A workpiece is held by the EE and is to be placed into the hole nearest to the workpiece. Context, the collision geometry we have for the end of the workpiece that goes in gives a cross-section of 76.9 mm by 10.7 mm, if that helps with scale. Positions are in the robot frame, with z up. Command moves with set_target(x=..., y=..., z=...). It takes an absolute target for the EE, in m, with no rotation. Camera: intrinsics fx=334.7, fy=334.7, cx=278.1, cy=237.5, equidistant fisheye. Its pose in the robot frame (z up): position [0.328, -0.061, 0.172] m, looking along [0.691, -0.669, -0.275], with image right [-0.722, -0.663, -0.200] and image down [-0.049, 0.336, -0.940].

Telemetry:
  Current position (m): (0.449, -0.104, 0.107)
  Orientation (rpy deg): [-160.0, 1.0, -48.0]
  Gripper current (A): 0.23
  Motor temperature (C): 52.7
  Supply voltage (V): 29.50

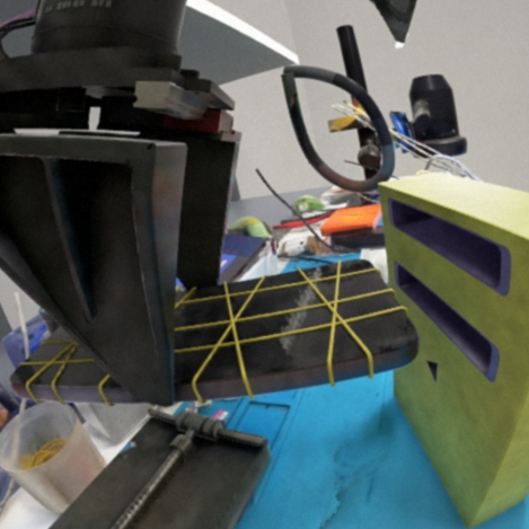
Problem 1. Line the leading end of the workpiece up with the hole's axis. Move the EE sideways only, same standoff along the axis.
set_target(x=0.449, y=-0.104, z=0.096)

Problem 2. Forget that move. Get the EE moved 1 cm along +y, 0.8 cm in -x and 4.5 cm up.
set_target(x=0.441, y=-0.094, z=0.152)
